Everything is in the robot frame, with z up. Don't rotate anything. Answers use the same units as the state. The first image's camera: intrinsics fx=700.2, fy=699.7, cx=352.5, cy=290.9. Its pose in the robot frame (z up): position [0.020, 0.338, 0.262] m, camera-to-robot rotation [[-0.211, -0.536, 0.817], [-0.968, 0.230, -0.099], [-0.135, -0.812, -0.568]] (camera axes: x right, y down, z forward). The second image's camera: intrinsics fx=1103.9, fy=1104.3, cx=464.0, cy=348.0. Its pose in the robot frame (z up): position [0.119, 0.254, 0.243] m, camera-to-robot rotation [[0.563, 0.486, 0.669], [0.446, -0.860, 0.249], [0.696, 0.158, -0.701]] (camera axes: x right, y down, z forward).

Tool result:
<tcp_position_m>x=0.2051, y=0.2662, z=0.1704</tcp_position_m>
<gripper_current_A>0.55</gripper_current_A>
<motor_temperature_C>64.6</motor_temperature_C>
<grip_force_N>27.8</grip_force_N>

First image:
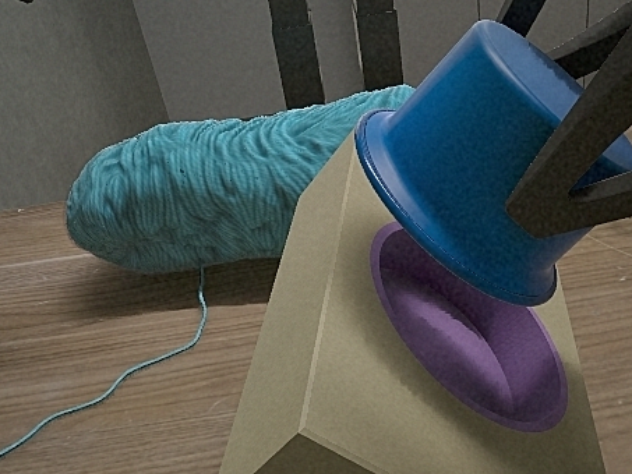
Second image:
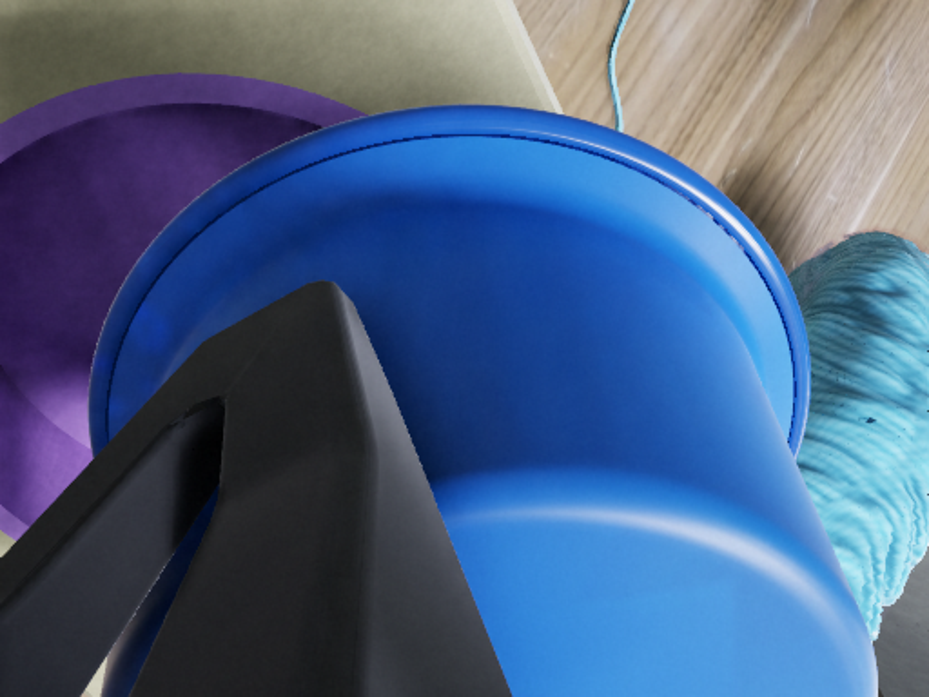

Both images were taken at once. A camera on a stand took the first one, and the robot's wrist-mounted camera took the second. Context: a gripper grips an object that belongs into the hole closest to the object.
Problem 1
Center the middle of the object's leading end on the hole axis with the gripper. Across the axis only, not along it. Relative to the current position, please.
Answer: x=-0.0091, y=-0.0224, z=-0.0231
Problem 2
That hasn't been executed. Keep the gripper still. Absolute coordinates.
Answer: x=0.2051, y=0.2662, z=0.1704
